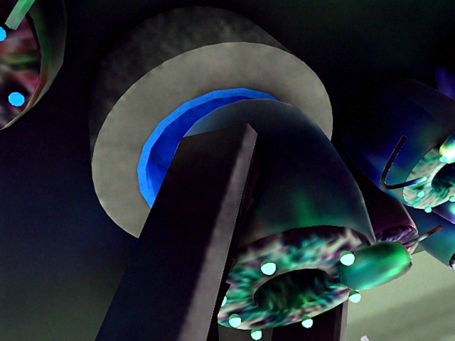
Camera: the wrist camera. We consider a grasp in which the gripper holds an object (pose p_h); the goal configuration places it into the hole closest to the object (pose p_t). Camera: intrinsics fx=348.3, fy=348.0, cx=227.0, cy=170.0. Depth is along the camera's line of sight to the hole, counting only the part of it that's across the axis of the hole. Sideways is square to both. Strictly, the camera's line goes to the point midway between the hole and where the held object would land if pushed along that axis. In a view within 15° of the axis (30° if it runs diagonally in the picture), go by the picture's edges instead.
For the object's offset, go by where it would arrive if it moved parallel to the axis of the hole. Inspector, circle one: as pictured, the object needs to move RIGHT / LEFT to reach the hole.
Left
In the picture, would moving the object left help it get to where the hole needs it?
Yes
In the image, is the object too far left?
No
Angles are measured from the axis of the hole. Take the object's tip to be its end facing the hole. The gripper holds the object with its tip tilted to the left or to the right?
The tip is tilted to the right.
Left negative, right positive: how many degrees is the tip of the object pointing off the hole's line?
8°
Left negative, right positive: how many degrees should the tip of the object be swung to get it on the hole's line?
-8°
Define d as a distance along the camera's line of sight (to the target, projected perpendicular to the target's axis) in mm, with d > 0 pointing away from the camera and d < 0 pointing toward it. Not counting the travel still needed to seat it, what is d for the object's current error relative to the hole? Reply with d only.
-2
